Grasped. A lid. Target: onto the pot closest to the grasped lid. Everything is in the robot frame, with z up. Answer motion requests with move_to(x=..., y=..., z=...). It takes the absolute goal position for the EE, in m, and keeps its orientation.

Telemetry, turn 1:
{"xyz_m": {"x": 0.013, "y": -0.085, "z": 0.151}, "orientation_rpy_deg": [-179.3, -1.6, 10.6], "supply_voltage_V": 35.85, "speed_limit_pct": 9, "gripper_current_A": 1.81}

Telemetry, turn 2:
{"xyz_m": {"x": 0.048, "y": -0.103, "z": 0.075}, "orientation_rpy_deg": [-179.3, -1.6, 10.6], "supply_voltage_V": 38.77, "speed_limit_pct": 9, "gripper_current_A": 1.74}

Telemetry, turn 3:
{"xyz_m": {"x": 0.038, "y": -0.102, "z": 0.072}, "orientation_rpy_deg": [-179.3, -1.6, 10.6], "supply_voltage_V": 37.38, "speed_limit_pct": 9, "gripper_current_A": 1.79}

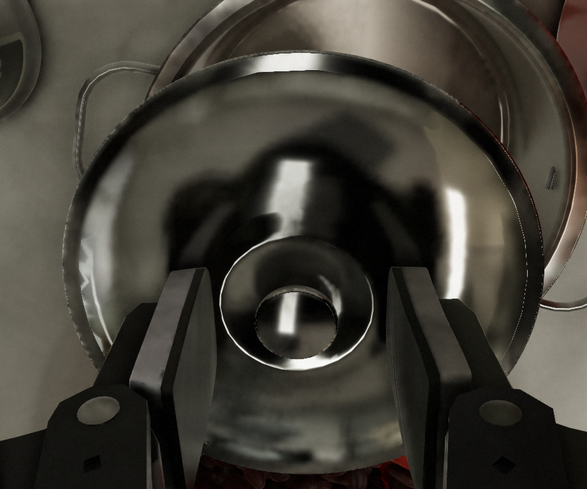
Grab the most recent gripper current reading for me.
1.79 A

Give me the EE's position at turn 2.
{"x": 0.048, "y": -0.103, "z": 0.075}
